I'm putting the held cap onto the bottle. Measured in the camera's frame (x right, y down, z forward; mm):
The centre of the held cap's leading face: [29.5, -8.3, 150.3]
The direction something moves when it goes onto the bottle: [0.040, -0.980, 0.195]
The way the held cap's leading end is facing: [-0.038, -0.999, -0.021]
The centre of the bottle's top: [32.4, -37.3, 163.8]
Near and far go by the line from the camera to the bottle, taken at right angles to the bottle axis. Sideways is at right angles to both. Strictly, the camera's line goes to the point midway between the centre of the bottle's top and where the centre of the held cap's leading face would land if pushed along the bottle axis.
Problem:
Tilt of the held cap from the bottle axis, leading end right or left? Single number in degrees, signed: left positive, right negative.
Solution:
+2
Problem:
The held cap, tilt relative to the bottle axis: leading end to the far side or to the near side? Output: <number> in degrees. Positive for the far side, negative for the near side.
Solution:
-13
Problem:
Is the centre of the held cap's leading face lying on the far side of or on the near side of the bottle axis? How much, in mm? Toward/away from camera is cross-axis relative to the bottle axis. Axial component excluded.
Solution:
near side, 7.7 mm
